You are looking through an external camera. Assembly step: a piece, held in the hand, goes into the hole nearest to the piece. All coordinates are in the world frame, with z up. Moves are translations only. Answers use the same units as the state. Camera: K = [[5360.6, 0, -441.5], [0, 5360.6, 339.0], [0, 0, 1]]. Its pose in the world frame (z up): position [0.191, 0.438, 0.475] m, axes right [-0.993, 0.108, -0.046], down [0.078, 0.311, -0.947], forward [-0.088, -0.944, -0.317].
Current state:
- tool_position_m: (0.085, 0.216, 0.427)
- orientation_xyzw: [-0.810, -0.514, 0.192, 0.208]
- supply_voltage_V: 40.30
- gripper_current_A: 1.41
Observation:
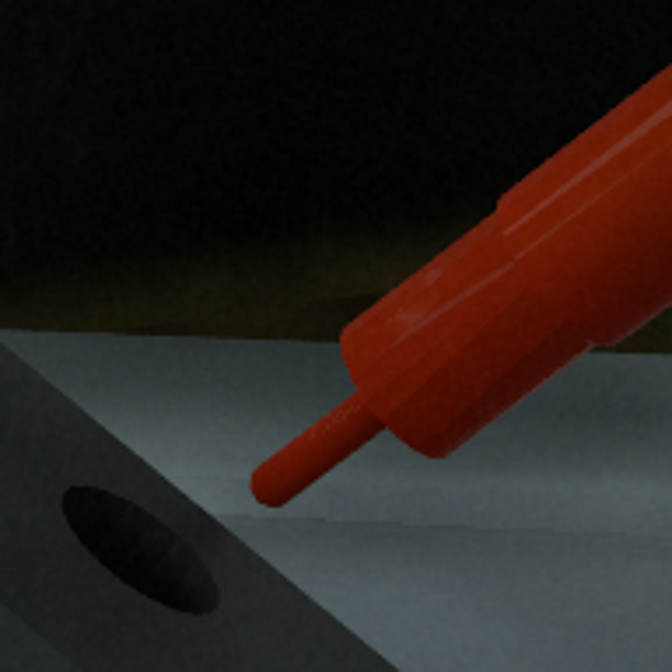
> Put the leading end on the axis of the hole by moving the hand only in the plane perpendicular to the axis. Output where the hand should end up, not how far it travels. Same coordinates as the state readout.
(0.091, 0.224, 0.429)
